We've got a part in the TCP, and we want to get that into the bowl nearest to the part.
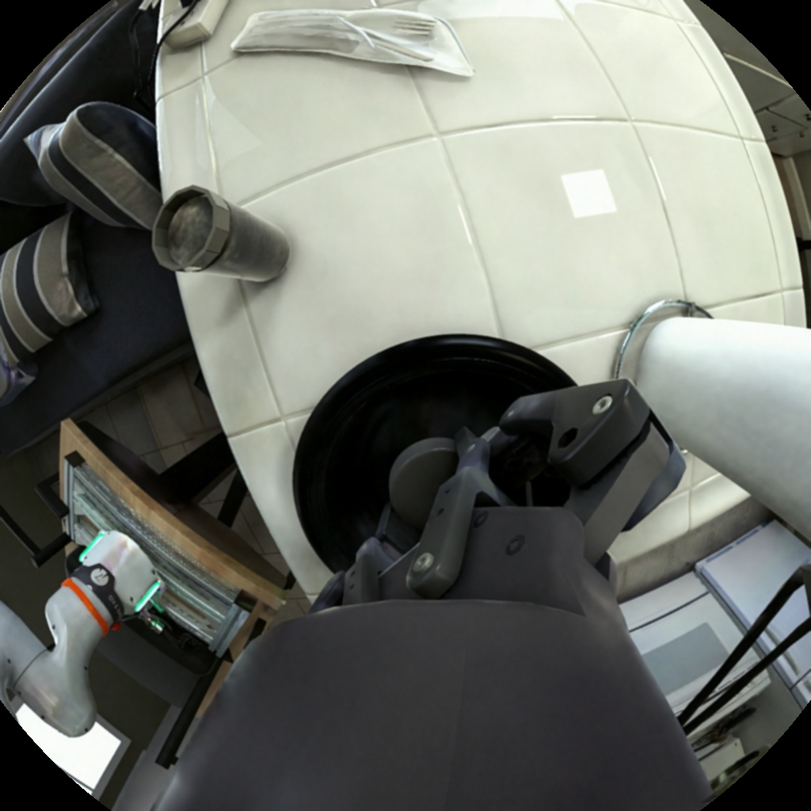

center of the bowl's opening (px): [458, 511]
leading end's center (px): [435, 480]
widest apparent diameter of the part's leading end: 93 px
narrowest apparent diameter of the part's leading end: 80 px
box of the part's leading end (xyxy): [389, 437, 480, 518]
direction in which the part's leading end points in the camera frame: [-0.06, -0.27, 0.96]
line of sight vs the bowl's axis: 33°
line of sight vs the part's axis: 30°
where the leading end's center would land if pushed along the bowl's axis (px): [435, 474]
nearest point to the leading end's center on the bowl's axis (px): [459, 517]

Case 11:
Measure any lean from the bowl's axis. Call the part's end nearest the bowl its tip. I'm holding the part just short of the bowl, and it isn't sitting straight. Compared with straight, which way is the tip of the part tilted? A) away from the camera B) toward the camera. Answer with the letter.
B

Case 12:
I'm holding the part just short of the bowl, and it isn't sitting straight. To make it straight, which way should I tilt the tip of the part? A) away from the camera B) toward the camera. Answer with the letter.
A

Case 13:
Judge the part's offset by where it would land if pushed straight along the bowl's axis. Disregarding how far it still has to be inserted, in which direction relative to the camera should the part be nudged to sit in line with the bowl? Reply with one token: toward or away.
away

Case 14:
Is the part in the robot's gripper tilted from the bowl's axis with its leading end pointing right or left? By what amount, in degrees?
left, 6°

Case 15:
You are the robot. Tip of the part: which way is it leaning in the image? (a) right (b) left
b
